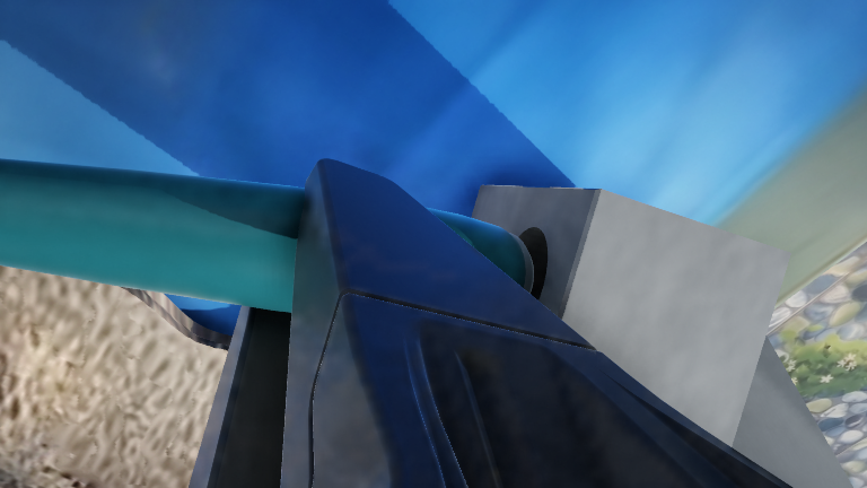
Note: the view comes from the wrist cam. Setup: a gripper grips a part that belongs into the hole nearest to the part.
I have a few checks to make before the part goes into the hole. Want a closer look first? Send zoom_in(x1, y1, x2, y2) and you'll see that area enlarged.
zoom_in(150, 18, 620, 488)
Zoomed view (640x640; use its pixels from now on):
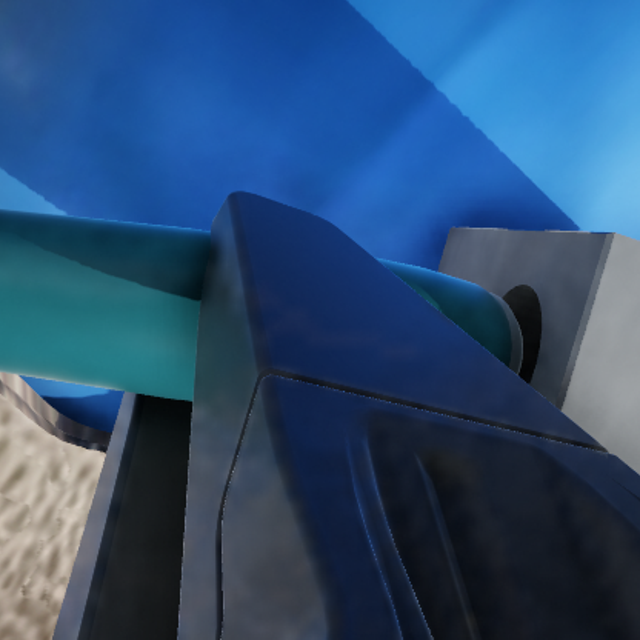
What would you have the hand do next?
Tilt the part's back end 6° up in the image and 21° away from the camera, pivoting on its leading end. Then guide it straight in.
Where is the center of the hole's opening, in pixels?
(503, 358)
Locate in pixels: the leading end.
(489, 353)
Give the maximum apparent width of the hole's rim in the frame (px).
154 px
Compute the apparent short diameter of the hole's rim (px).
61 px
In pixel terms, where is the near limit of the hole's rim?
(535, 367)
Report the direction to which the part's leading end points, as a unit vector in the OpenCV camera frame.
[0.80, 0.12, 0.59]
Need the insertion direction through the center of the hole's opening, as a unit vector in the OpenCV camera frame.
[0.93, 0.27, 0.26]
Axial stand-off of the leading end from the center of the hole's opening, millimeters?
1.8 mm
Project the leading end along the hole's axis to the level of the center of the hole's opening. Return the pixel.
(504, 357)
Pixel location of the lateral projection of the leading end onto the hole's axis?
(489, 354)
